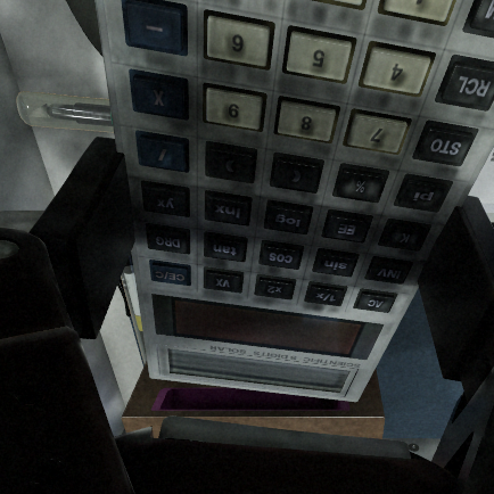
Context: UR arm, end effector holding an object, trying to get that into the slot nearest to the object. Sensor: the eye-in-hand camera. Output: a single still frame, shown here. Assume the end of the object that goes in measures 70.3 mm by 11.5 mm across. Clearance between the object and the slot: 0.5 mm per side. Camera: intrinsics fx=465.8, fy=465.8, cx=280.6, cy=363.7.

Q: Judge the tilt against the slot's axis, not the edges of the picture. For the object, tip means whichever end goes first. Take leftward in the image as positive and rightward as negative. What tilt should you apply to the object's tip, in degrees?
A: -9°
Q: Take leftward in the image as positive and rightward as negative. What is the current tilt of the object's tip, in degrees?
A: 9°
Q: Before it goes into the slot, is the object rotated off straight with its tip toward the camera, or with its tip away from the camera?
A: It's rotated with its tip away from the camera.
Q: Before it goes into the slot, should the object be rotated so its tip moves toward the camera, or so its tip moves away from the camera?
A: It should be rotated so its tip moves toward the camera.
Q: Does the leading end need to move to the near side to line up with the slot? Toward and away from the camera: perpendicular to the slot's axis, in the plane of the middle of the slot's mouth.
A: No
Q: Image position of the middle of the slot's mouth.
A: (250, 398)
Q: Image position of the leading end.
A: (256, 377)
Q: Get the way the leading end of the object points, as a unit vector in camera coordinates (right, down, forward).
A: [-0.15, 0.58, 0.80]
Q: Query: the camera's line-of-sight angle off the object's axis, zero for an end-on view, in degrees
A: 35
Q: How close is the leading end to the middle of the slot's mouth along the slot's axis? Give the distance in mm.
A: 23.7 mm
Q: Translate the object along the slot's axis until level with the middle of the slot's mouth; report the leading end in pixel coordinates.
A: (261, 426)
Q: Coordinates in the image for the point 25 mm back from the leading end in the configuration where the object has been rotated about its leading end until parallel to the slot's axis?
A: (250, 315)
